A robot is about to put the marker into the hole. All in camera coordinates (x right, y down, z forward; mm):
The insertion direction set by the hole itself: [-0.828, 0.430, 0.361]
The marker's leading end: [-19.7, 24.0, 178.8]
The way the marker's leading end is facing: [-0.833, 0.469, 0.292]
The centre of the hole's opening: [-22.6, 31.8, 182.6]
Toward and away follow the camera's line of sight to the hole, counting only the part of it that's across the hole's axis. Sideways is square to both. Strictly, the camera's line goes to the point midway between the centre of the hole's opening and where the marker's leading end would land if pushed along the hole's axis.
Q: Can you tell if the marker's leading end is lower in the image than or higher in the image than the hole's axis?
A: higher

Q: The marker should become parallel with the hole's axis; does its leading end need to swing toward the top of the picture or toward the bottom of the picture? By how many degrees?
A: 2 deg up

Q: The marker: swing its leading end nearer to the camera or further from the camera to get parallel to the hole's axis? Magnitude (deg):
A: 4 deg further

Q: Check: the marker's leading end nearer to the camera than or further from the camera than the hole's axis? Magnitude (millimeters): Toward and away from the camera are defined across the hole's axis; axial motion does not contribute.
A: 1.8 mm nearer
